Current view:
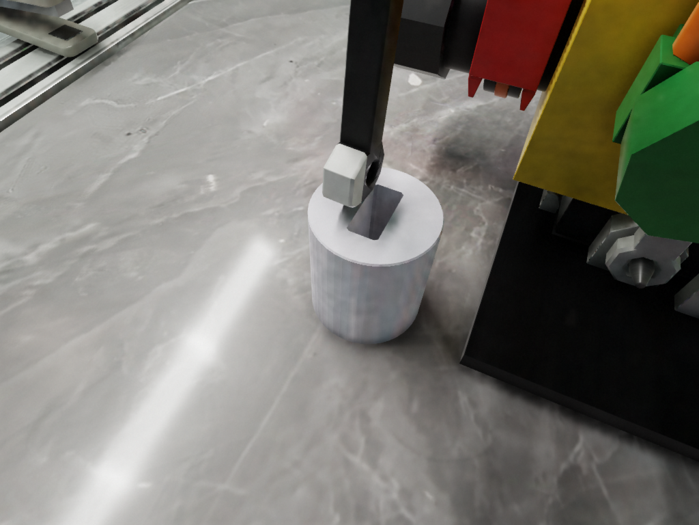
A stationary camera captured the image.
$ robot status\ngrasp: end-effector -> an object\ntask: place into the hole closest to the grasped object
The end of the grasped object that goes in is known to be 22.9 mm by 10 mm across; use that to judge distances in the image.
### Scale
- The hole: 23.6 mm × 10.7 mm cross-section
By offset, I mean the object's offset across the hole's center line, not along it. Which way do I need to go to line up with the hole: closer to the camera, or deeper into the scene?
Closer to the camera.

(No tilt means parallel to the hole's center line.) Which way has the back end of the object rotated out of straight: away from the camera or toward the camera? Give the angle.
Away from the camera, 6°

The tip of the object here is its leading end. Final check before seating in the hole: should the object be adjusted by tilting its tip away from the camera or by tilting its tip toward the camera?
It should be adjusted by tilting its tip 6° away from the camera.

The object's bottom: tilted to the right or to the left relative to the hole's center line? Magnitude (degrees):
left, 2°

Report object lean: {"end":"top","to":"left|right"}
{"end":"top","to":"right"}

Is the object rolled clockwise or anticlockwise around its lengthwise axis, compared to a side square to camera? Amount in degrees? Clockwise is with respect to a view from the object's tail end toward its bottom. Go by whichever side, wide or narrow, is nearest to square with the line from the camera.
clockwise, 23°
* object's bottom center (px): (352, 194)
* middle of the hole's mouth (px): (376, 210)
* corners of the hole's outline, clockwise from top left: (375, 183), (404, 193), (377, 241), (345, 229)
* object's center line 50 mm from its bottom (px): (370, 27)
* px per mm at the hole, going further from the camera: 2.2
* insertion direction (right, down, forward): [-0.04, 0.61, 0.79]
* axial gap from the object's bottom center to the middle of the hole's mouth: 4 mm
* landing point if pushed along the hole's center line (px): (351, 203)
